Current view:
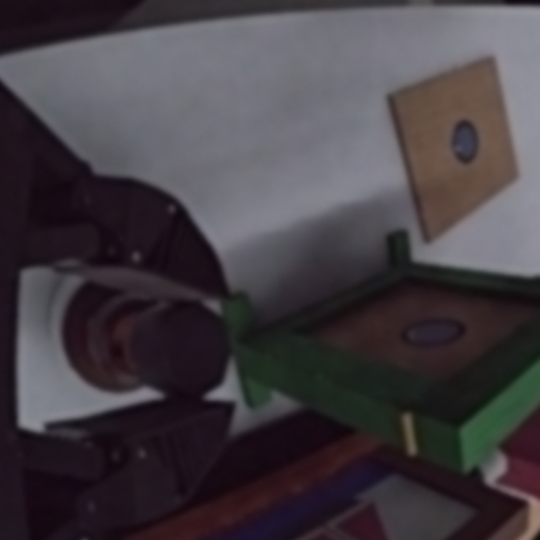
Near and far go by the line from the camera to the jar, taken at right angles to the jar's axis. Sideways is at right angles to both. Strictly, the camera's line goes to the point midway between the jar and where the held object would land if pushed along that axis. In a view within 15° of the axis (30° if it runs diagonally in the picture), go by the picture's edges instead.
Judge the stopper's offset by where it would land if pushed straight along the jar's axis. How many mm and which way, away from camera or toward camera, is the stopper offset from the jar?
2.2 mm toward the camera.

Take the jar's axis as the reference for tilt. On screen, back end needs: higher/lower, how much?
Lower, 20°

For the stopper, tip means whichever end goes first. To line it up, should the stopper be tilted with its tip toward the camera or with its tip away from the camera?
Tilt it 8° with its tip away from the camera.
